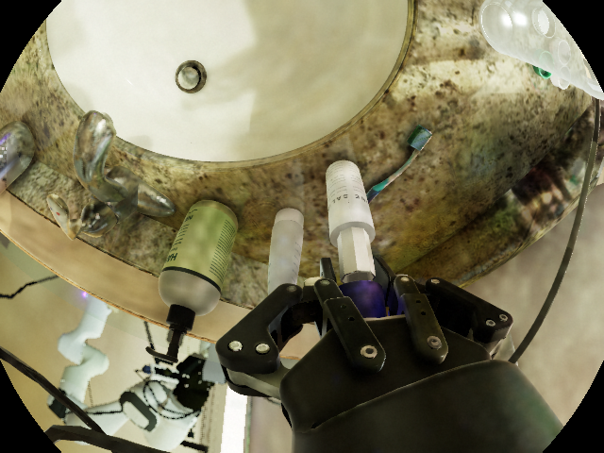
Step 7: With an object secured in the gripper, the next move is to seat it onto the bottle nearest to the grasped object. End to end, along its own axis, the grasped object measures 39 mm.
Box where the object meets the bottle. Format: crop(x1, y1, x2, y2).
crop(310, 230, 410, 330)
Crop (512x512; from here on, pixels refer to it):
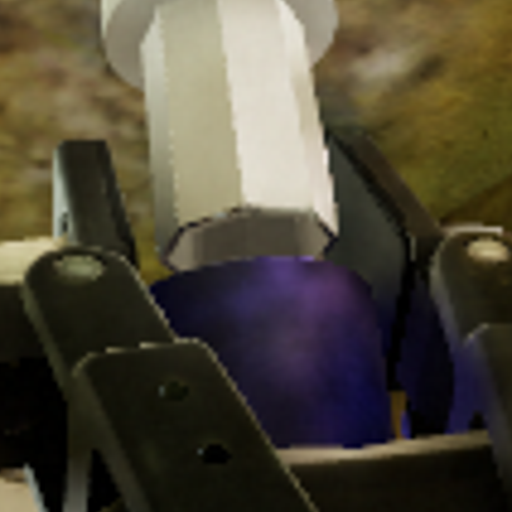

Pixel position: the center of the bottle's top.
[249, 250]

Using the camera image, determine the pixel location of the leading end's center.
[241, 319]

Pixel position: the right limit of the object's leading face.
[373, 299]

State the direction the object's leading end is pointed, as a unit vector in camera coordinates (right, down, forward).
[0.02, -0.73, 0.68]

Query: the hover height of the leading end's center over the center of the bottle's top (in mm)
7

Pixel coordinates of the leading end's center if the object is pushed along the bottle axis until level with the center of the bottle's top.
[237, 275]

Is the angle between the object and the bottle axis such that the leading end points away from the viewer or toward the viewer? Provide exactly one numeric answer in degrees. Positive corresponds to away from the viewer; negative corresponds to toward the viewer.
0

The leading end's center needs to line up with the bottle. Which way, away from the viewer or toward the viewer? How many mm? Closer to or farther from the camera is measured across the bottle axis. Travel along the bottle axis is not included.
7 mm toward

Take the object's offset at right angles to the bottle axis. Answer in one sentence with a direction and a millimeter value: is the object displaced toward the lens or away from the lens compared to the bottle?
It is displaced 7 mm away from the lens.
